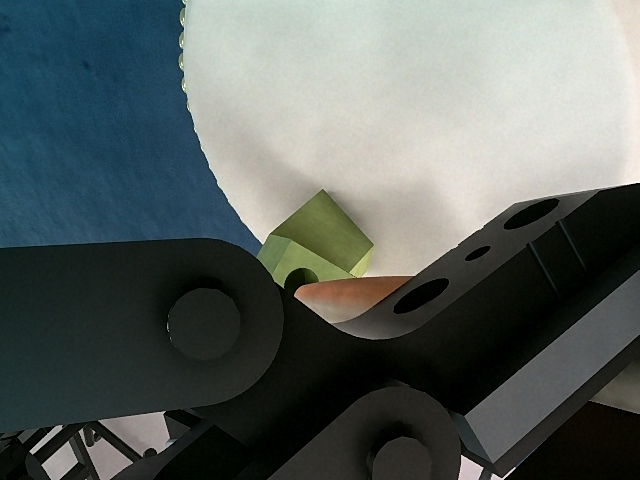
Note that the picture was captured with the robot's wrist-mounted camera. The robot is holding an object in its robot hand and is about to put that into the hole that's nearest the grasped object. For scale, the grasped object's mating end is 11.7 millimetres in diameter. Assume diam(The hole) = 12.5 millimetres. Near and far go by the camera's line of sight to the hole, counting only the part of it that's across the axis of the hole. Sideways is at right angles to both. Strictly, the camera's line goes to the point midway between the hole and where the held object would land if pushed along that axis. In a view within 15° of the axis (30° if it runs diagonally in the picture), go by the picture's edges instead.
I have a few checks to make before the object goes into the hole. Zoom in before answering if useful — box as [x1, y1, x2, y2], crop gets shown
[230, 230, 350, 350]
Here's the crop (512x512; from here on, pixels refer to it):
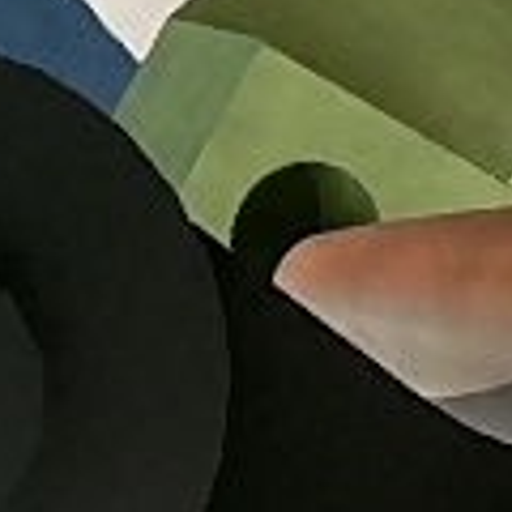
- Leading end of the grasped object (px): (324, 294)
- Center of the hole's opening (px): (307, 239)
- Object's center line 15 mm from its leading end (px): (390, 304)
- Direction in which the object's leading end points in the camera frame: [-0.33, 0.05, 0.94]
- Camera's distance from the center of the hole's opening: 20.5 cm
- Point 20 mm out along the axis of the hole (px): (384, 276)
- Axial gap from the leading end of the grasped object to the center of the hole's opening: 12.2 mm
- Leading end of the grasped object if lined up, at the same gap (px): (352, 261)
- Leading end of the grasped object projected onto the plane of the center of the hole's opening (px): (280, 271)
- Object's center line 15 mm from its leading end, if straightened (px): (385, 328)
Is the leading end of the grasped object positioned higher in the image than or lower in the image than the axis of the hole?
Lower
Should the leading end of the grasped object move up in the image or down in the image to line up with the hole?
Up
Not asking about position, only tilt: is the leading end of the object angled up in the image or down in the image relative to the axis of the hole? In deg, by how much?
6° down
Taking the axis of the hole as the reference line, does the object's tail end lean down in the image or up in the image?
Up
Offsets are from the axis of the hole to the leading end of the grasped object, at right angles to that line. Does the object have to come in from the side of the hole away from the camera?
No
